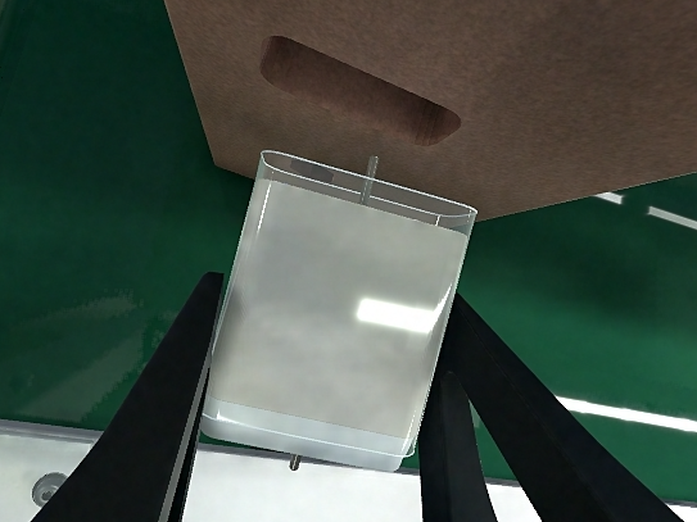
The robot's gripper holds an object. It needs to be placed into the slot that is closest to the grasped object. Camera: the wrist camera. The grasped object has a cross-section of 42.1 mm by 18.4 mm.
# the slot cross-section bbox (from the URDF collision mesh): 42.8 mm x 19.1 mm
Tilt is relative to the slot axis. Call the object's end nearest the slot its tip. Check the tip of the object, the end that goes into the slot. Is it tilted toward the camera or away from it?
Toward the camera
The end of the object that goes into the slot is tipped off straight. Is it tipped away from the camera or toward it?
toward
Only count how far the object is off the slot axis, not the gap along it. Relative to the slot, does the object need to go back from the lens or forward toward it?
Back from the lens, 3 mm.
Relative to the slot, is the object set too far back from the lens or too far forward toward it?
Too far forward toward the lens, 3 mm.
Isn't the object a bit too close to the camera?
Yes
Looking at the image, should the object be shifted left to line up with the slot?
Yes
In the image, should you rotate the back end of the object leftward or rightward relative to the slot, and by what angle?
Leftward, 2°
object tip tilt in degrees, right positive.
-2
